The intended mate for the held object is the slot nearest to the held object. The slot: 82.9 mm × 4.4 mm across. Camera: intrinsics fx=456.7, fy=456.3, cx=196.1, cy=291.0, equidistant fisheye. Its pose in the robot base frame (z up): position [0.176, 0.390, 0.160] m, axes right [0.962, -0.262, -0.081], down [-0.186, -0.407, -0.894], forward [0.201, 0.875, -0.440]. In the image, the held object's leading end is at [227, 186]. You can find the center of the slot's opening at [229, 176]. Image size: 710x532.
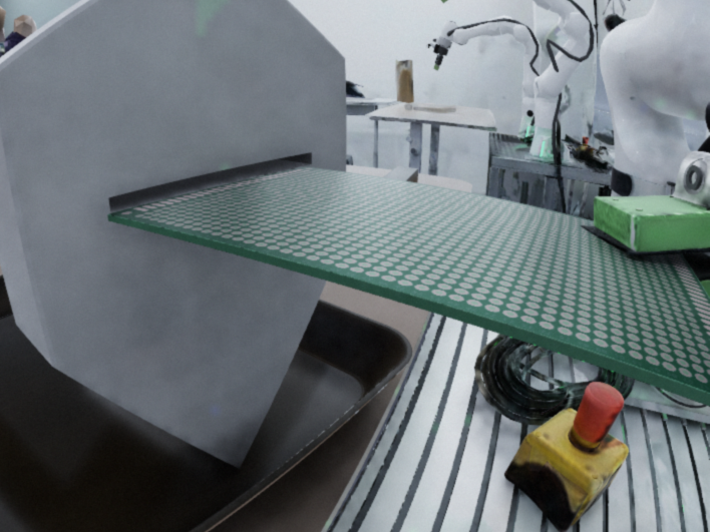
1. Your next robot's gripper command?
Tilt the held object's tail end 2.1° toward the bottom of the picture and 4.8° to the near side, pivoting on its leading end. Turn it 2.0° counterclockwise, as seen from its tail end. Shift the held object 3.1 mm toward the top of the picture and 8.3 mm to the far side. Then guide it straight in.
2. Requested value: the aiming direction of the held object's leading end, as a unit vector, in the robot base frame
[-0.48, 0.88, -0.01]
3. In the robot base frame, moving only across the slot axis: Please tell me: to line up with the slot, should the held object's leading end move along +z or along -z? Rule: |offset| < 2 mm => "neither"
neither
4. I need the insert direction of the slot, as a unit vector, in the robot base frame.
[-0.40, 0.92, 0.00]
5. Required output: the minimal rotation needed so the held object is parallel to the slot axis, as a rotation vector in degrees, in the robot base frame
[0, 0, -5]
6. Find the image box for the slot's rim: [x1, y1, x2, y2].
[108, 152, 311, 214]
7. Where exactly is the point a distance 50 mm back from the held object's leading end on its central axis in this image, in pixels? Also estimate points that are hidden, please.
[396, 215]
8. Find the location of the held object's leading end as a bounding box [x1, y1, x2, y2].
[107, 166, 305, 220]
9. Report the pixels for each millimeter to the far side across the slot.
2.4
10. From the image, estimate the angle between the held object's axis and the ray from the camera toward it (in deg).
48.3°
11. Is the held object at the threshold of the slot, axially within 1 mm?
No
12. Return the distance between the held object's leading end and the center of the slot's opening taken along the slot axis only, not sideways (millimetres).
8.9 mm
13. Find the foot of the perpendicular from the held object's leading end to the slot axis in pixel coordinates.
[249, 179]
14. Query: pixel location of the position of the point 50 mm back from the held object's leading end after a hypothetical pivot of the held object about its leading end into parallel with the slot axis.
[387, 222]
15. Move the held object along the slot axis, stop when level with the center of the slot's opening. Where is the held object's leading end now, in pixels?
[207, 182]
